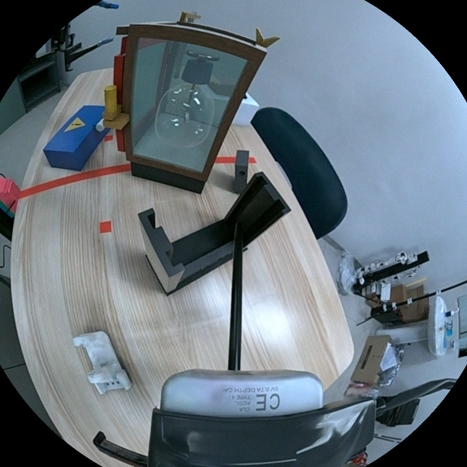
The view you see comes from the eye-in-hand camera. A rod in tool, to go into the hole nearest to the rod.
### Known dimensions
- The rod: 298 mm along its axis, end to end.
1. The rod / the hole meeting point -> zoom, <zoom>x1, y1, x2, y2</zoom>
<zoom>190, 140, 320, 270</zoom>
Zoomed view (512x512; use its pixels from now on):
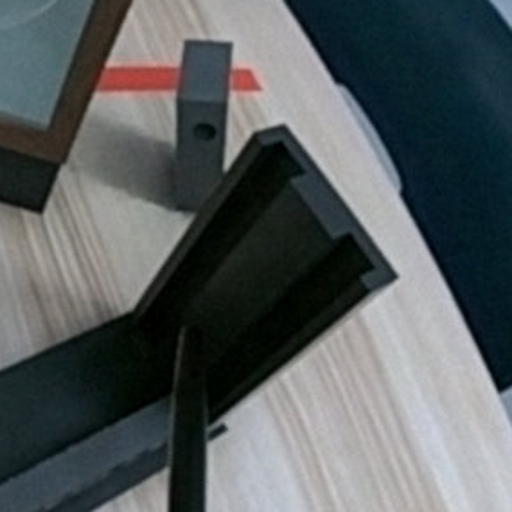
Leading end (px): (191, 328)
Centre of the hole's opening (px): (204, 132)
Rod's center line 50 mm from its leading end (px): (188, 450)
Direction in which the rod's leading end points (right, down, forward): [0.04, -0.76, 0.65]
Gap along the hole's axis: 101.7 mm
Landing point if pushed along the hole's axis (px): (212, 123)
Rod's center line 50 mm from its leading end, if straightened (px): (177, 466)

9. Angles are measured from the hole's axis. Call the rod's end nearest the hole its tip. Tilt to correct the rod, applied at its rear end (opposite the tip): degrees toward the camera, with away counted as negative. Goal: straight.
-14°

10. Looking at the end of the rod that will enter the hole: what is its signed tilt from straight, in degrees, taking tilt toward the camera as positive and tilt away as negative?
-14°

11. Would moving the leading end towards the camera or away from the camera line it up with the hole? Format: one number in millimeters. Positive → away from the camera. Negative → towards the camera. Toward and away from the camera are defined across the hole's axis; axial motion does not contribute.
6.1
